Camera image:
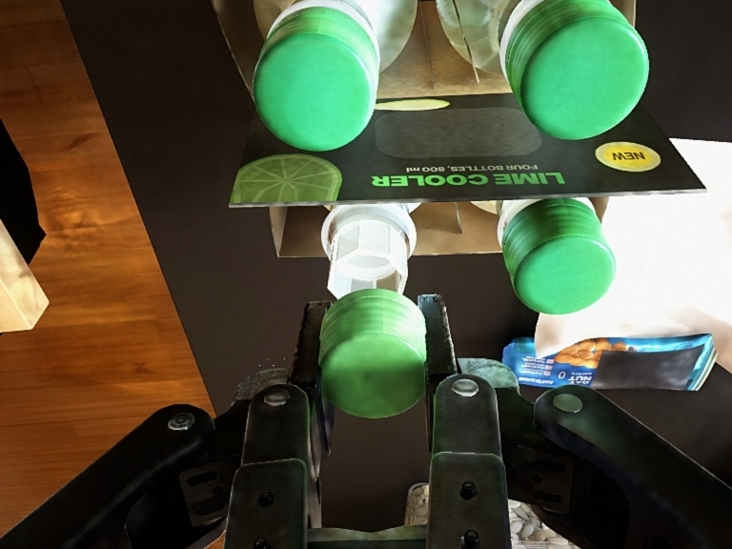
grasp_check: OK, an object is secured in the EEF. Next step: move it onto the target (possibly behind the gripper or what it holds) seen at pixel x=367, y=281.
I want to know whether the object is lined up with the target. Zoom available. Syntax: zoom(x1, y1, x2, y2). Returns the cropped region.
zoom(290, 210, 500, 420)
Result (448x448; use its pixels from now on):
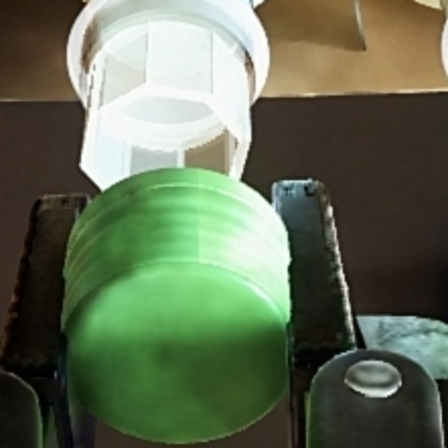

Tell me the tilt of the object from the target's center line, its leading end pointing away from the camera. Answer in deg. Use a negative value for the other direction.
6

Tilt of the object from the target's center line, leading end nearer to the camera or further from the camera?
Further

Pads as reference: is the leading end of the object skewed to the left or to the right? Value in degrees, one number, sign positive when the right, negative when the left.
0

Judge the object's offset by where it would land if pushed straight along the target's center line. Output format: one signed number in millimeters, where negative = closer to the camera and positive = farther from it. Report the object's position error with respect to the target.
6.2

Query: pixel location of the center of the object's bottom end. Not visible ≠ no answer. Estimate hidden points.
(179, 261)

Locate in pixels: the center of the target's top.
(164, 152)

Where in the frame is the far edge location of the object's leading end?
(176, 348)

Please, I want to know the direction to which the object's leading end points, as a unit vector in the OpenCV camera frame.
[0.02, -0.52, 0.86]

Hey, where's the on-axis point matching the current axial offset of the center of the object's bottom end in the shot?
(162, 220)

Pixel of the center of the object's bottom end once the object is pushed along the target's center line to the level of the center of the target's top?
(180, 192)
